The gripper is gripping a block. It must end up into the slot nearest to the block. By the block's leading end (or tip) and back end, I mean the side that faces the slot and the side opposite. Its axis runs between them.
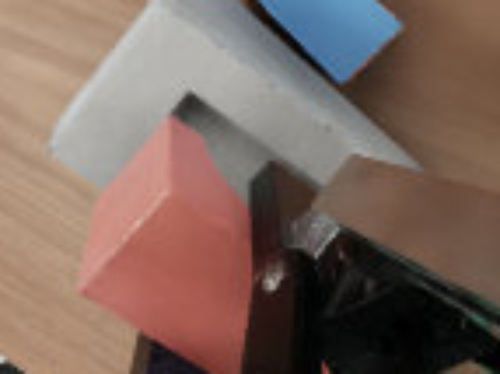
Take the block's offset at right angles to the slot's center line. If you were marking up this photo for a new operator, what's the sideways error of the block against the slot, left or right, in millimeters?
Left, 4.9 mm

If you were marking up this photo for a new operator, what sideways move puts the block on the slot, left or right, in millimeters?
Right, 4.9 mm

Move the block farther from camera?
Yes

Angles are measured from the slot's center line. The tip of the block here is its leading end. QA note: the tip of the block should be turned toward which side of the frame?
Left

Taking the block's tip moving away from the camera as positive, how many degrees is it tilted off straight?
-4.1°

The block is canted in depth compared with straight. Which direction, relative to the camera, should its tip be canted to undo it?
Away from the camera

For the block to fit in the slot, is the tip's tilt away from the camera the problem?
No
